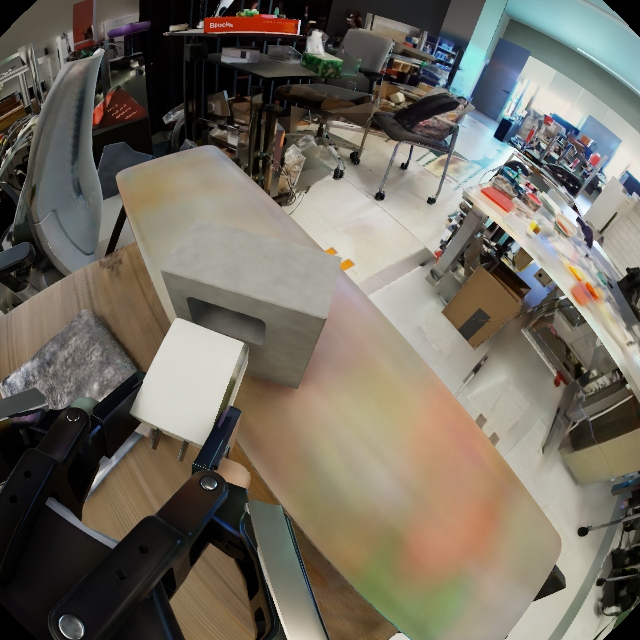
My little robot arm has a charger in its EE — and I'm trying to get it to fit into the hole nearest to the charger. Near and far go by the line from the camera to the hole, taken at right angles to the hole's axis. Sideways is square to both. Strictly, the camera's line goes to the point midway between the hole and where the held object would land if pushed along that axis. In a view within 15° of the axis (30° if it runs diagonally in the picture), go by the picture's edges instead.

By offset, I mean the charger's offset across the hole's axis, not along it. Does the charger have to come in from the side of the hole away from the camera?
Yes
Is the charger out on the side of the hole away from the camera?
Yes
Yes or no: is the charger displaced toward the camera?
No
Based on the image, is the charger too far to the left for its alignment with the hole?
Yes
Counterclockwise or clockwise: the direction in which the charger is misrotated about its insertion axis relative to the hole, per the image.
clockwise
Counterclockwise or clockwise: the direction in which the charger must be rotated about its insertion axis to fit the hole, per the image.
counterclockwise
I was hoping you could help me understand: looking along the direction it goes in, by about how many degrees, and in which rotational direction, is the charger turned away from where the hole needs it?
2.3° clockwise
